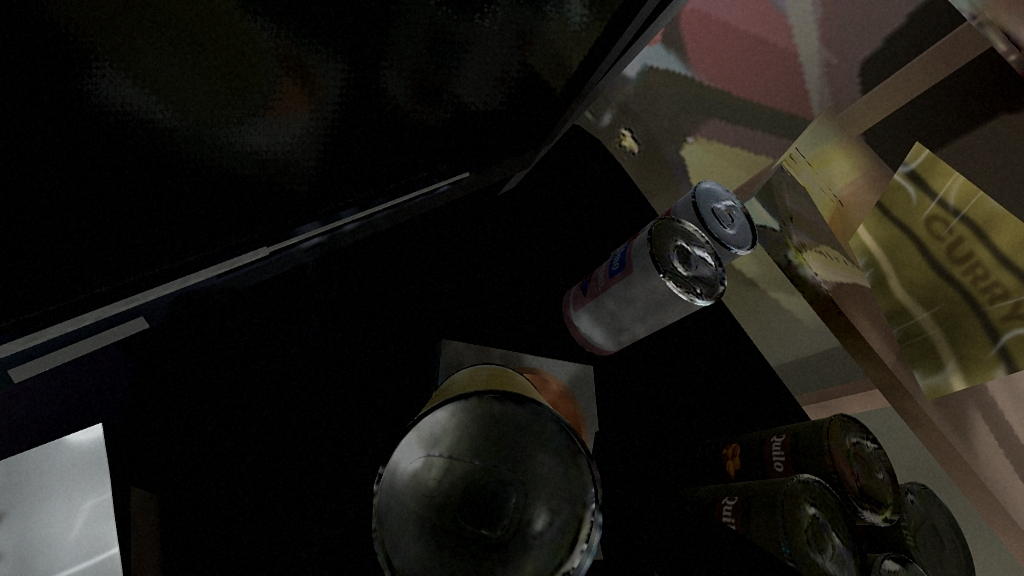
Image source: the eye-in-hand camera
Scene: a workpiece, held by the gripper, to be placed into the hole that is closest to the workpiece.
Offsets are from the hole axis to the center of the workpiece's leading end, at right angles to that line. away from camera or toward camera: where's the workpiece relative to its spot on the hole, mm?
toward camera, 33.4 mm

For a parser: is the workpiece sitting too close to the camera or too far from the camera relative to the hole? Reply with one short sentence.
It is too close to the camera.

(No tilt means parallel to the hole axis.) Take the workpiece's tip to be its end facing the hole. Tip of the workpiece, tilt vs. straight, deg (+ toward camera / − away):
-30°

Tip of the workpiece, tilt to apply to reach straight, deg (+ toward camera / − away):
30°

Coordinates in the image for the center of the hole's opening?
(534, 430)

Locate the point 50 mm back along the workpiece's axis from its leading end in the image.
(487, 460)

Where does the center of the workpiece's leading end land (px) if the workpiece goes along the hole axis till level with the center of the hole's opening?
(469, 433)

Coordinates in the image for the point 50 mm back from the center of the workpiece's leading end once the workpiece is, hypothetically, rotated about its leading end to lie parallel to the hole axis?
(545, 397)
